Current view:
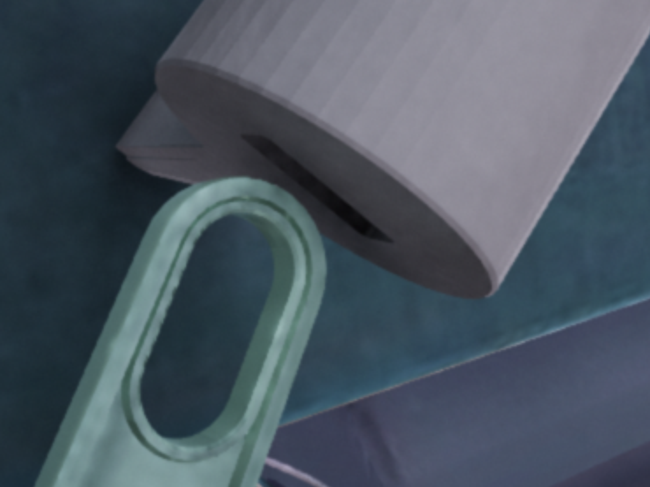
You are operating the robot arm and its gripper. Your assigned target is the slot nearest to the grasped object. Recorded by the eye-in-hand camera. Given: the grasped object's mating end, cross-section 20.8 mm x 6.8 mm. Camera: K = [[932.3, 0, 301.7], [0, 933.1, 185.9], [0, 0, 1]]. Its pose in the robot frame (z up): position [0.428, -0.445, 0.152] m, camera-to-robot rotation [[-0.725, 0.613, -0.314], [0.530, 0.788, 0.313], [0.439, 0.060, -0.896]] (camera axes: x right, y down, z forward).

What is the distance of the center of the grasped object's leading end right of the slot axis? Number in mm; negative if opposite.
-5

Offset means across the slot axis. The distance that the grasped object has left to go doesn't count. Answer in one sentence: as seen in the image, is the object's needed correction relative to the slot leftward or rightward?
Its needed correction is rightward.

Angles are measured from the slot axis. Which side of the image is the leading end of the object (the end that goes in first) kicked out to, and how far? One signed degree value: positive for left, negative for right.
12°

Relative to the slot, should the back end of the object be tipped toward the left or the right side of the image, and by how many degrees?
Toward the left side, 12 degrees

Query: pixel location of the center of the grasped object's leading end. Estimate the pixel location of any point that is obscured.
(266, 186)

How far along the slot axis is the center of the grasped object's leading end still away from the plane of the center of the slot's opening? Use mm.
5 mm

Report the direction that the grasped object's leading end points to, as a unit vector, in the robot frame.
[-0.88, -0.45, -0.12]

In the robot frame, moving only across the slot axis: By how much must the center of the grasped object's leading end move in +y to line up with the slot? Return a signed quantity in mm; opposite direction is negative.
+8

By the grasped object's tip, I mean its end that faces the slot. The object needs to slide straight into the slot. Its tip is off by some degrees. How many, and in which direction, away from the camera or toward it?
2 degrees, away from the camera.

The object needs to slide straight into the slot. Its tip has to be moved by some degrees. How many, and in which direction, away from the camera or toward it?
2 degrees, toward the camera.

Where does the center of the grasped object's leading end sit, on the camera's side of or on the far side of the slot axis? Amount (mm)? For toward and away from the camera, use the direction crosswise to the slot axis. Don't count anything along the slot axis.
8 mm to the camera's side

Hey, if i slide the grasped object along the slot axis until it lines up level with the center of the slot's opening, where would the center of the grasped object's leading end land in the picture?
(289, 152)

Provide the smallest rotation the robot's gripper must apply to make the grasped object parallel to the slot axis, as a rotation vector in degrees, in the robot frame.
[-2, 7, -10]

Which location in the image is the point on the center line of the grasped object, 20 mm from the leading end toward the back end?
(199, 355)

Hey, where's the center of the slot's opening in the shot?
(317, 189)

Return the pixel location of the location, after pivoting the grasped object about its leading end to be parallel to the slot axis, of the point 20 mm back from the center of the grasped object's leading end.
(164, 337)

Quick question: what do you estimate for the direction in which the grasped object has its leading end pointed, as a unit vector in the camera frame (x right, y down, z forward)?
[0.35, -0.90, 0.25]

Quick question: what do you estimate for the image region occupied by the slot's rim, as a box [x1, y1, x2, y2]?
[237, 134, 397, 244]
